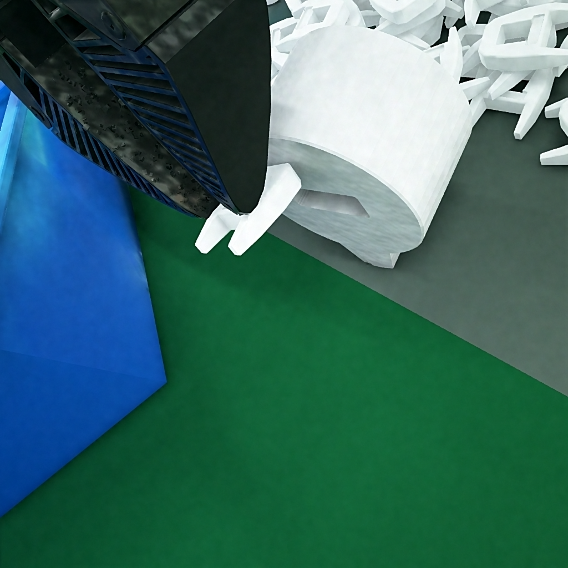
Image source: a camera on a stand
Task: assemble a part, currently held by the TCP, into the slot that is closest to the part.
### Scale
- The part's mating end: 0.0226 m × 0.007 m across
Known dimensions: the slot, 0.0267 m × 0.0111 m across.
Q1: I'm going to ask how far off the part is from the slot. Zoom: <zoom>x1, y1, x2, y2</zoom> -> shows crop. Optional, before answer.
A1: <zoom>110, 90, 430, 410</zoom>
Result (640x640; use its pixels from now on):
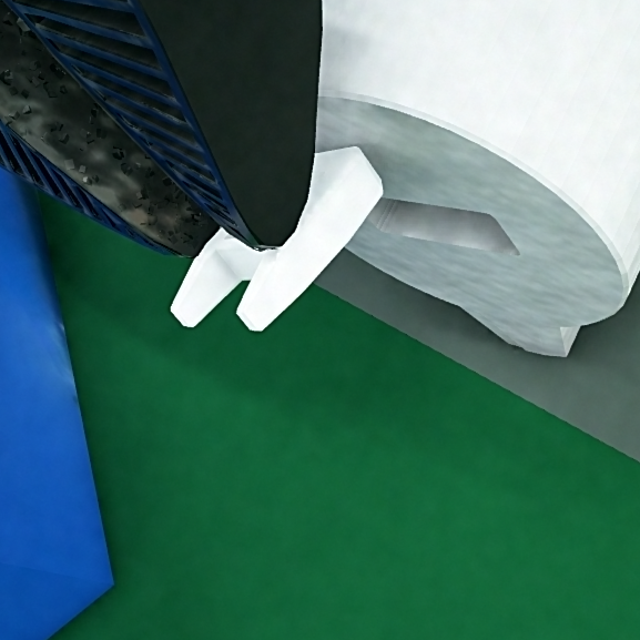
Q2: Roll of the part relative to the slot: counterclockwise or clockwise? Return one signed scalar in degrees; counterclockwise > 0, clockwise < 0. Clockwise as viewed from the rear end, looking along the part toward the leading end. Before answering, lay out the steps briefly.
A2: Across its leading end, its midline runs from (333, 147) to (361, 187)
Matched to the slot, that would run from (338, 147) to (356, 186)
So it's rolled about 18° counterclockwise
=> 18
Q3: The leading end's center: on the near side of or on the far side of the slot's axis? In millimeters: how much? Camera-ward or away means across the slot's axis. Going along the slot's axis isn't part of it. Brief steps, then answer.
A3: Leading end at (347, 167), slot at (431, 223)
Gap along the axis ≈ 1.3 mm
Pushed straight in, it lands at (351, 159)
Its miss has a component of 19.0 px to the near side
Scale that way ≈ 2.71 px/mm
Offset = 19.0 / 2.71 = 7.0 mm
=> Near side, 7.0 mm
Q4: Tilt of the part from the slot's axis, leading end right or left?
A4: Right
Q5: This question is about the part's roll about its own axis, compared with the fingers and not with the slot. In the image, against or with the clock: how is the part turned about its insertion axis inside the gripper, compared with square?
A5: with the clock
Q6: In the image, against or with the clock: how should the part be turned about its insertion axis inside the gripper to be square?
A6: against the clock
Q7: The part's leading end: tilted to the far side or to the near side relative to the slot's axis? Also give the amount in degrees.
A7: Far side, 8 degrees
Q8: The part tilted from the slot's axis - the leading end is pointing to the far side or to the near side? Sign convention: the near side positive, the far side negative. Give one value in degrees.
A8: -8
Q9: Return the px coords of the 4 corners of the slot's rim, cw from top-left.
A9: (345, 191), (492, 213), (523, 256), (380, 231)
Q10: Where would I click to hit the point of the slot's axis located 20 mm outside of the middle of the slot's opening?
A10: (372, 341)
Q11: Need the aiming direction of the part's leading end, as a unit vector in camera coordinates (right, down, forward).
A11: [0.62, -0.70, 0.36]
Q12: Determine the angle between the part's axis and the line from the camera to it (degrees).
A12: 61 degrees
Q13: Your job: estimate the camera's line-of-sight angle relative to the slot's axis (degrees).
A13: 68 degrees
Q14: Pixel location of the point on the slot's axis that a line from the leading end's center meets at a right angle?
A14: (428, 230)
